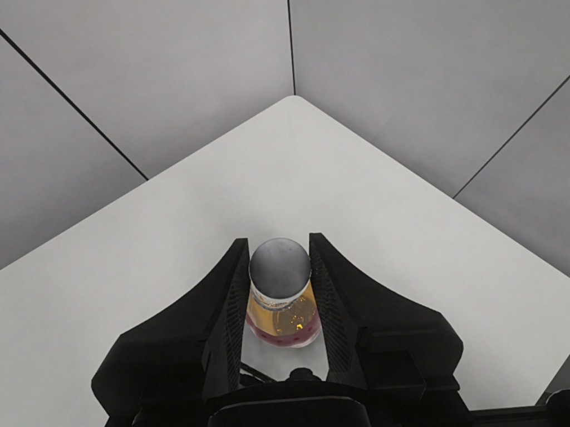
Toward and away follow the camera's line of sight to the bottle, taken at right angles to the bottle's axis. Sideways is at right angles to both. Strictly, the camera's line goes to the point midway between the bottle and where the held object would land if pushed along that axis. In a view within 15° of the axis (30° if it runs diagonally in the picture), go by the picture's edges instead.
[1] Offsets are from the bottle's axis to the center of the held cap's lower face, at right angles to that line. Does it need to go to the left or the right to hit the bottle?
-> left
